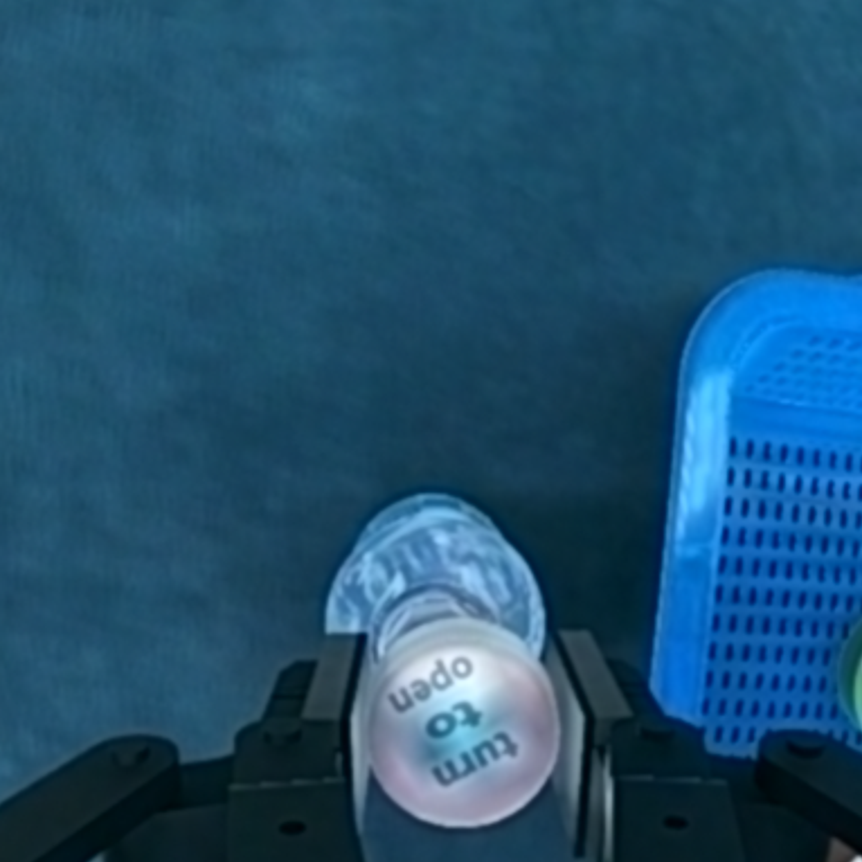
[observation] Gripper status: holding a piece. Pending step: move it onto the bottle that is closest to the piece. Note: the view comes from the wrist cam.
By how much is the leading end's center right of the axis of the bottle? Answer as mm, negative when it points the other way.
2
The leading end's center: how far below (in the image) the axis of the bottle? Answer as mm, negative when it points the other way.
-7
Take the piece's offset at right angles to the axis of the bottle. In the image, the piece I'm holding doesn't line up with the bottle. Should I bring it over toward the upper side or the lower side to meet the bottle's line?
lower
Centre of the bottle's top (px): [438, 662]
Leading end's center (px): [458, 709]
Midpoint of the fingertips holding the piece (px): [459, 701]
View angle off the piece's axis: 15 degrees
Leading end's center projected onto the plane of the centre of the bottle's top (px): [447, 631]
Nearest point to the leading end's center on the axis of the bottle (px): [445, 752]
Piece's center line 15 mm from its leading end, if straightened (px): [462, 737]
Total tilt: 2 degrees
